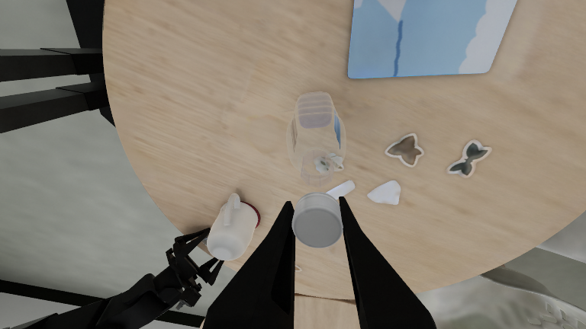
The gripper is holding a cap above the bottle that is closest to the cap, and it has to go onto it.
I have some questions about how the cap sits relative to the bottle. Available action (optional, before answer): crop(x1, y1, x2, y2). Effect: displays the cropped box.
crop(250, 110, 400, 260)
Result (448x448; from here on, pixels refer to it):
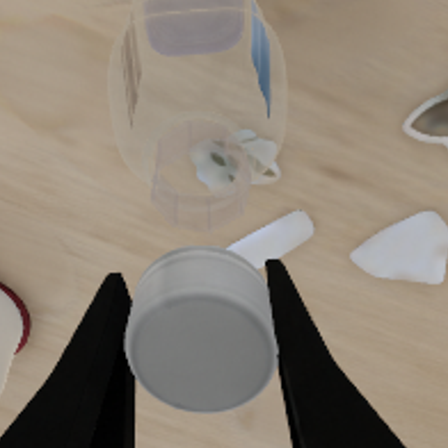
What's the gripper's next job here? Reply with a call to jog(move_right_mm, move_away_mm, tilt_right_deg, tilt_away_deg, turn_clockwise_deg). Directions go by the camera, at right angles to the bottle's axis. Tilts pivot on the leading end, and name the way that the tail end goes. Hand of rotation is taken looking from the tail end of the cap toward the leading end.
jog(0.2, -15.3, 2, 8, 0)
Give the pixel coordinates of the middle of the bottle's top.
(200, 191)
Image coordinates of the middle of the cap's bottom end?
(202, 299)
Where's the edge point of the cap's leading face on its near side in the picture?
(201, 241)
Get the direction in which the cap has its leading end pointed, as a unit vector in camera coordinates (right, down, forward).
[0.13, -0.35, 0.93]
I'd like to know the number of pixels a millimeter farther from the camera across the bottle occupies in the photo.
3.2
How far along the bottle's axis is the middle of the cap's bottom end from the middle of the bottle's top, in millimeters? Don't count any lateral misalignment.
24.8 mm
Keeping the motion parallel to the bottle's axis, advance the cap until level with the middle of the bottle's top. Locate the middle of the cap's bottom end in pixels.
(200, 239)
